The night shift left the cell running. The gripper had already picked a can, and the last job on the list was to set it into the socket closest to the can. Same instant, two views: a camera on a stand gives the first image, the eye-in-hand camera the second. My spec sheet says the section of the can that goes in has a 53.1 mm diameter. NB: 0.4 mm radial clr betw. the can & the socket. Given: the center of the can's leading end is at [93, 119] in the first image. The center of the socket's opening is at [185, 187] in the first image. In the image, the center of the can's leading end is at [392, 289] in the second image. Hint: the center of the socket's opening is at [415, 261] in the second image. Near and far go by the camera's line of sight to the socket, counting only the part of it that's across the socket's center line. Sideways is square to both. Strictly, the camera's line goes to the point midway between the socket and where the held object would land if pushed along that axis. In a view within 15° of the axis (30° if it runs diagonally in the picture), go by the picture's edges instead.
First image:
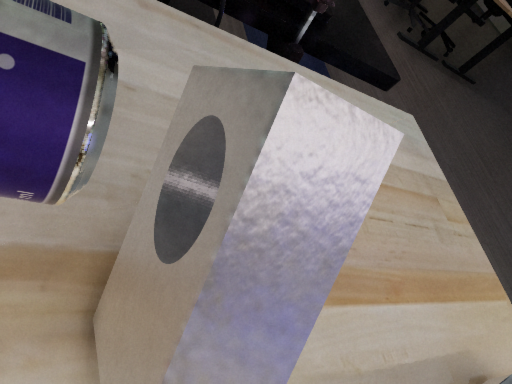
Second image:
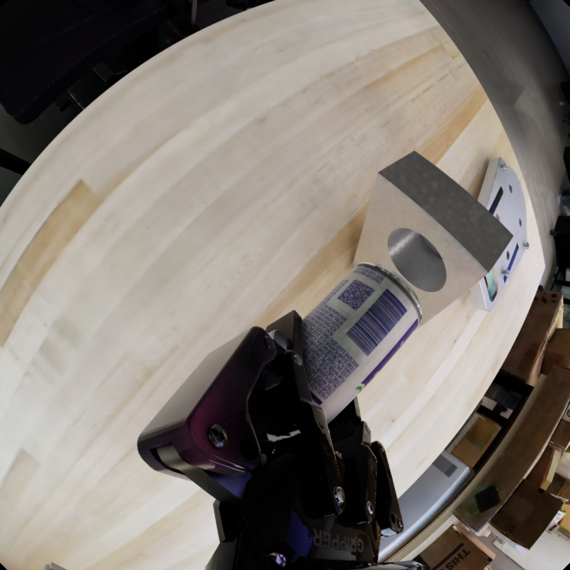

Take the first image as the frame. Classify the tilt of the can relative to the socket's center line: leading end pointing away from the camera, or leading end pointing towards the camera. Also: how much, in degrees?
away, 5°
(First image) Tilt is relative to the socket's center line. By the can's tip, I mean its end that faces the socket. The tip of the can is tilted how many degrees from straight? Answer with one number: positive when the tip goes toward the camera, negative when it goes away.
-5°
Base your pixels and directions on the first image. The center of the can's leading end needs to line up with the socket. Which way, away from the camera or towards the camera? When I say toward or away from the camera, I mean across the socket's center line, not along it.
away
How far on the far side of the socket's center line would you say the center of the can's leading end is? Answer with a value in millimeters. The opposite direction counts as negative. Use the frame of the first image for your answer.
-6.4
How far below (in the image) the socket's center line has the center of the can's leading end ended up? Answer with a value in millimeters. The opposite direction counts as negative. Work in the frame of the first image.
-10.7
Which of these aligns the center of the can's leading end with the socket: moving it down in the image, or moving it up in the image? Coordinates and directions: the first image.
down
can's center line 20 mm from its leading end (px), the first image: [15, 97]
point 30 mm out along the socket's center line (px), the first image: [99, 159]
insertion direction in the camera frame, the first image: [0.82, 0.29, 0.49]
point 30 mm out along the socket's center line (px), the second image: [388, 286]
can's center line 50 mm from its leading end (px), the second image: [337, 349]
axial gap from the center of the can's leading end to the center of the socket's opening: 36.1 mm
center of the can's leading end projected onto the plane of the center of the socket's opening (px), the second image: [426, 258]
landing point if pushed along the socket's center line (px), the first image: [202, 160]
